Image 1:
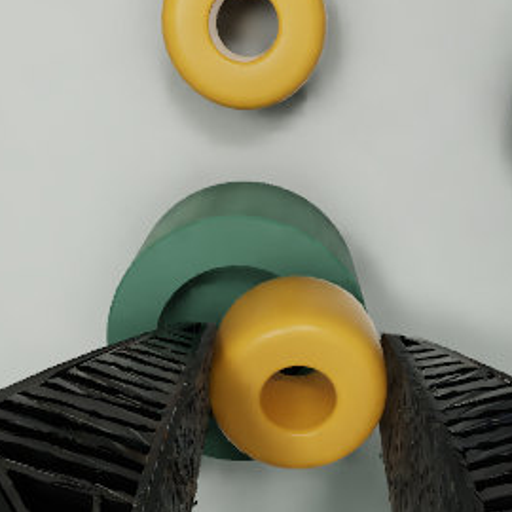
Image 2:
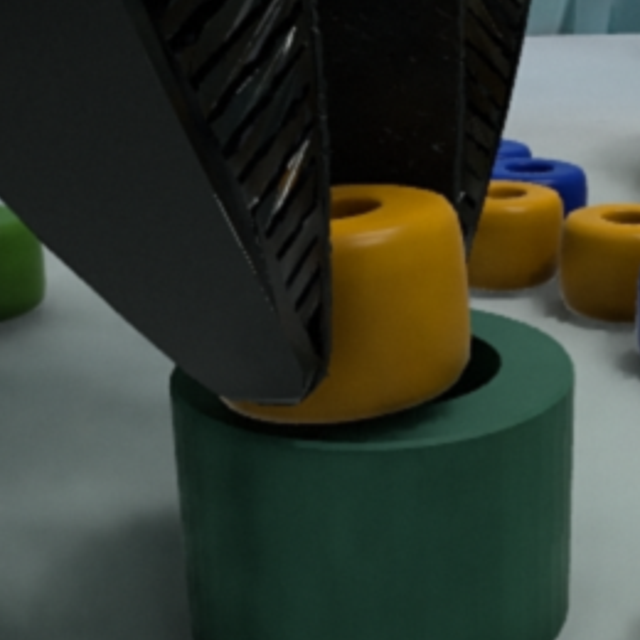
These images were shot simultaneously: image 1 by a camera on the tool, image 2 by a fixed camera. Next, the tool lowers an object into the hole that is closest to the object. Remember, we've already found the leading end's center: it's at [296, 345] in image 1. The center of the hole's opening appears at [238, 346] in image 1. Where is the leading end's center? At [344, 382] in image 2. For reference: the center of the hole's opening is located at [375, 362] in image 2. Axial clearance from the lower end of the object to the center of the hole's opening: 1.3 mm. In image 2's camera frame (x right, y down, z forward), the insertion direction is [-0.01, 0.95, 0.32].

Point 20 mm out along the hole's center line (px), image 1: [232, 395]
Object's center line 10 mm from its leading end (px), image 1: [297, 372]
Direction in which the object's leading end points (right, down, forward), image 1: [-0.01, -0.44, 0.90]
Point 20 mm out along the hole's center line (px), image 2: [370, 191]
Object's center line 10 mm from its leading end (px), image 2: [333, 293]
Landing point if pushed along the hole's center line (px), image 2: [345, 393]
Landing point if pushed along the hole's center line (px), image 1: [296, 342]

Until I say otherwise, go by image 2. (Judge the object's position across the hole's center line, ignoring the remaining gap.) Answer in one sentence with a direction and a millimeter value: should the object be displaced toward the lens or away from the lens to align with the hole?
It should be displaced 9.3 mm away from the lens.

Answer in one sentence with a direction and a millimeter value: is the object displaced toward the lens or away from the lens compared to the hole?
It is displaced 9.3 mm toward the lens.

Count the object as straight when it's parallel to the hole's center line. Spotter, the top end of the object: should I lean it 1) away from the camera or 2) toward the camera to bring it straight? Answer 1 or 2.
2

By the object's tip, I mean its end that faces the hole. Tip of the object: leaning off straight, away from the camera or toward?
Toward

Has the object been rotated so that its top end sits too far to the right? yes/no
no

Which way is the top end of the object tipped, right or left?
It's tipped left.

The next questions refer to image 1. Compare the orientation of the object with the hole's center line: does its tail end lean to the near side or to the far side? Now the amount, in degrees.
4.8 degrees to the far side

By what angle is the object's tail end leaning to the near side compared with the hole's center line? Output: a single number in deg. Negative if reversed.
-4.8

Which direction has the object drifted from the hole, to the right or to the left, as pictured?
It has drifted to the right.
